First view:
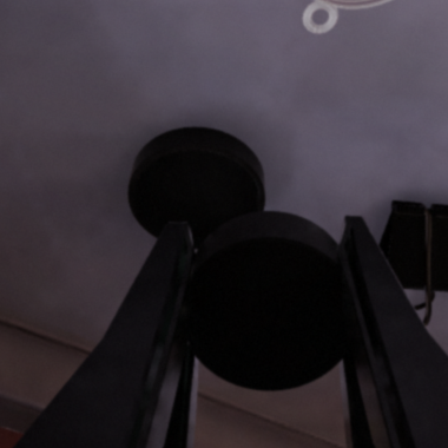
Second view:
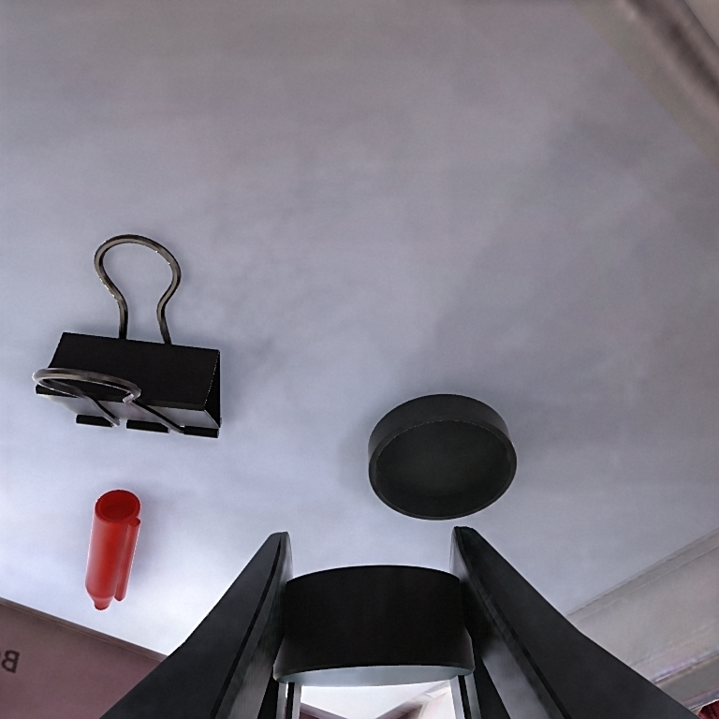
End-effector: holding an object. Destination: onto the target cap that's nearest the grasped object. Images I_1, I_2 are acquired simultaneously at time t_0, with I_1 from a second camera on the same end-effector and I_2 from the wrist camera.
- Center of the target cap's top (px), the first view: x=196, y=201
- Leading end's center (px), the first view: x=269, y=284
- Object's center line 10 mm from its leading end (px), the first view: x=269, y=311
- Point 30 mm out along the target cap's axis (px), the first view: x=188, y=303
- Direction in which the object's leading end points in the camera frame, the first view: [0.02, -0.38, 0.92]
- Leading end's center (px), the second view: x=370, y=589
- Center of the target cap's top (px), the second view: x=442, y=472
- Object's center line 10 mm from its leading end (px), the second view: x=373, y=655
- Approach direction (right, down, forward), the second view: [0.00, -0.56, 0.83]
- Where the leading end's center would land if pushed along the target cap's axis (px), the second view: x=368, y=475
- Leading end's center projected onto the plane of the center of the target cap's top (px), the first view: x=264, y=197
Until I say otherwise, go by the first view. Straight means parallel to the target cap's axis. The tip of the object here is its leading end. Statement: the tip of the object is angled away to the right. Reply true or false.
true
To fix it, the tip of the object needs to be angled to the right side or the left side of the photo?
It needs to be angled to the left side.
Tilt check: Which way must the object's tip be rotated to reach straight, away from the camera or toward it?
The tip must be rotated 20° toward the camera.
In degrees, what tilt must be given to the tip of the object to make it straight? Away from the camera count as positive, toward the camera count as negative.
-20°
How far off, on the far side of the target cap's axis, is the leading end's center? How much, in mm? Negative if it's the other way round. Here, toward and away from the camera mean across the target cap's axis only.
-1
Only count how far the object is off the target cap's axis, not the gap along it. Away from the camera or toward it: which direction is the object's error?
Toward the camera.
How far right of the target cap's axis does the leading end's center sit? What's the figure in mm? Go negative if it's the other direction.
15
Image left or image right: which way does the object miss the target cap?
Image right
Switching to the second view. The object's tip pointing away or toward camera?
toward
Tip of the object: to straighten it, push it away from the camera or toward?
Away
